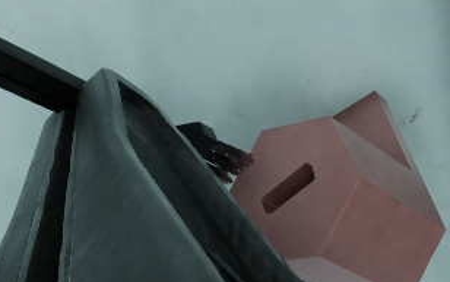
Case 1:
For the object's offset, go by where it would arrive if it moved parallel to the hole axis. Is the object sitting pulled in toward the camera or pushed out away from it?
Pushed out away from the camera, 8.6 mm.

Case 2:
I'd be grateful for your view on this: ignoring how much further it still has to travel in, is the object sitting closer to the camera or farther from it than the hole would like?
farther

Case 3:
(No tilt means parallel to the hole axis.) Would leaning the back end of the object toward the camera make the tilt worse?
Yes

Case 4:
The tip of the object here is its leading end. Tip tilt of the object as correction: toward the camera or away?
As correction, the tip should be tilted 2° toward the camera.

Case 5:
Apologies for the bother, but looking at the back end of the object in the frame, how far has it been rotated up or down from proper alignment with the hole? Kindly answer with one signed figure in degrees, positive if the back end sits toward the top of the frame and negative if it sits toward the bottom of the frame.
-2°

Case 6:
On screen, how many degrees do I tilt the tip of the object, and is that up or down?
2°, down
